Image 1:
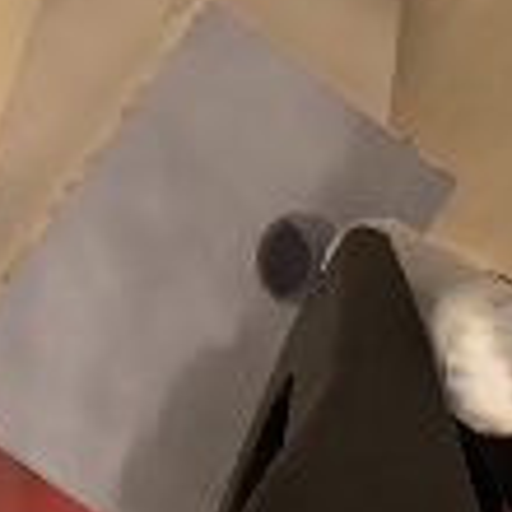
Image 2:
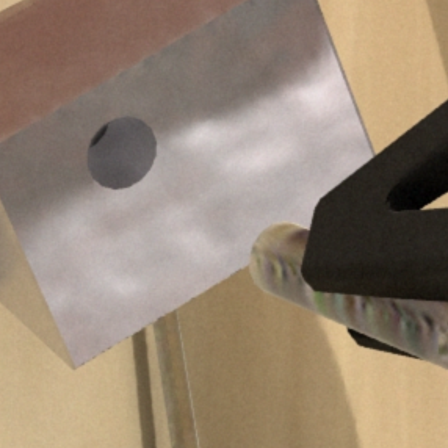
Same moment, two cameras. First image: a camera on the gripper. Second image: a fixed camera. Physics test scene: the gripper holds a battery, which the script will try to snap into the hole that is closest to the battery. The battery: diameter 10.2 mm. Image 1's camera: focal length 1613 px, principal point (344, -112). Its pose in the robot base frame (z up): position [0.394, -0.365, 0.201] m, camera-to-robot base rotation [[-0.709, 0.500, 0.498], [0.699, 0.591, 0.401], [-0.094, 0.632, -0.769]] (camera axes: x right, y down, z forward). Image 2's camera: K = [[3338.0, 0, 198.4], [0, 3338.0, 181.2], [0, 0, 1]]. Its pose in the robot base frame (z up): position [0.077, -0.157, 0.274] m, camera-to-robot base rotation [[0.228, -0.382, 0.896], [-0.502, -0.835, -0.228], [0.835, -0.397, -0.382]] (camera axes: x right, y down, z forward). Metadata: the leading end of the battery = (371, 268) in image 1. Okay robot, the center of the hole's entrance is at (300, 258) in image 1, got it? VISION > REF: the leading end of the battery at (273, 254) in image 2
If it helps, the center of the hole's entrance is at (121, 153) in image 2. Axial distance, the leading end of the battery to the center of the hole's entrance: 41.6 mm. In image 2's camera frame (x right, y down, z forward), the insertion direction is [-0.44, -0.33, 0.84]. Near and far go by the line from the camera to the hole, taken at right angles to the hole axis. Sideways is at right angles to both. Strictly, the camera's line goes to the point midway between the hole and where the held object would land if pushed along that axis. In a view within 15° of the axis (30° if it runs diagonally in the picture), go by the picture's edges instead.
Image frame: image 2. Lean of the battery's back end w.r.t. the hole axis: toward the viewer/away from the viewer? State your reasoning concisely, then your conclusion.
Leading end at (273, 254)
30 mm back along its center line: (405, 308)
If it were straight, that would be at (377, 334)
The difference has a component of 8.4 px away from the viewer
At about 6.05 px/mm, that's 8.4 / 6.05 = 1.4 mm
Its back end leans asin(1.4 / 30) = 3° that way, so its leading end points toward the viewer
=> Away
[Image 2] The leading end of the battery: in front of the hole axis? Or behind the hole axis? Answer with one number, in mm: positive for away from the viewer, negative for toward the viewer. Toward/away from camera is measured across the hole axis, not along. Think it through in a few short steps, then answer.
Image 2: leading end at (273, 254), hole at (121, 153)
Image 1: leading end at (371, 268), hole at (300, 258)
Let g be the gap along the axis, d the offset away from image 2's camera, and s the offset downward in image 2
s ≈ -1.7 mm
In image 2 it looks 25.2 mm out along the axis: 0.53 g + 0.85 d = 25.2
In image 1 it looks 6.9 mm out along the axis: 0.26 g - 0.95 d + 0.16 s = 6.9
Solving: g = 41.5 mm, d = 3.8 mm
=> 3.8
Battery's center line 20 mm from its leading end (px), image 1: (423, 305)
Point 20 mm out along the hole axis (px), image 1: (346, 257)
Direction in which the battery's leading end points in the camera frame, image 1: [-0.21, 0.07, 0.98]
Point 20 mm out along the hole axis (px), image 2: (180, 198)
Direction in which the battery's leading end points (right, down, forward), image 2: [-0.56, -0.22, 0.80]
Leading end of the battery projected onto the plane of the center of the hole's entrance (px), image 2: (145, 157)
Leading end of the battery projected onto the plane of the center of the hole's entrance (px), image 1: (270, 267)
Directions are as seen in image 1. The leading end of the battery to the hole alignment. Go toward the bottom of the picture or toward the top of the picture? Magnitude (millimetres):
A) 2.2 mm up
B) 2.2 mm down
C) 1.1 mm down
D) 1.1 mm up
D
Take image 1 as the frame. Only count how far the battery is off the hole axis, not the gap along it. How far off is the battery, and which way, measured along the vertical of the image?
1.1 mm toward the bottom
